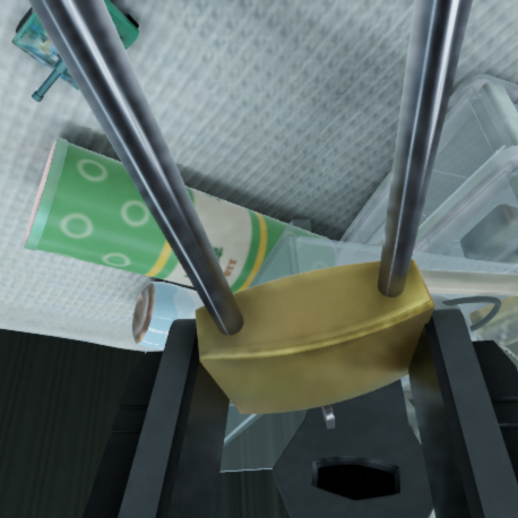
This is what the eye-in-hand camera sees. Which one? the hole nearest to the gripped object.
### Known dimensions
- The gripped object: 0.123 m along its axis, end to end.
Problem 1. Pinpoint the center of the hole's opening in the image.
x=355, y=477
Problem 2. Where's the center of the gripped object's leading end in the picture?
x=324, y=401
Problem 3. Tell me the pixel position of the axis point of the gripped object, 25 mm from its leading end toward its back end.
x=319, y=368
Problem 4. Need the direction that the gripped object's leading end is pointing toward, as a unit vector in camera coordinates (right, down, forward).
[0.10, 0.53, 0.84]
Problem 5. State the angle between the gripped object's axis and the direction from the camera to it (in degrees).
16
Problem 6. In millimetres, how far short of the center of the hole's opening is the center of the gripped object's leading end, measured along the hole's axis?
Hard to tell from nearly end-on: roughly 104 to 127 mm. A look from the side would help.
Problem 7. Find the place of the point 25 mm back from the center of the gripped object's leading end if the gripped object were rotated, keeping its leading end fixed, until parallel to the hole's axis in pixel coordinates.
x=316, y=371
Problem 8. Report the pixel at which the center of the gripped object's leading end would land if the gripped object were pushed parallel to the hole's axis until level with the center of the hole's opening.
x=339, y=461
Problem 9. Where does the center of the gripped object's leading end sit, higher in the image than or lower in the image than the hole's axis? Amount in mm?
7 mm higher
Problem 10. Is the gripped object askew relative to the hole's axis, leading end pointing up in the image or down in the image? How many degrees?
1° down
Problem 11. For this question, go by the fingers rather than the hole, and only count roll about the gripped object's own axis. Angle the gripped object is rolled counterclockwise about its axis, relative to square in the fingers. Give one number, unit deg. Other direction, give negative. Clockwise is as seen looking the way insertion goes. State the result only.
12
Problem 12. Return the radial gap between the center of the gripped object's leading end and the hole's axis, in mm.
10
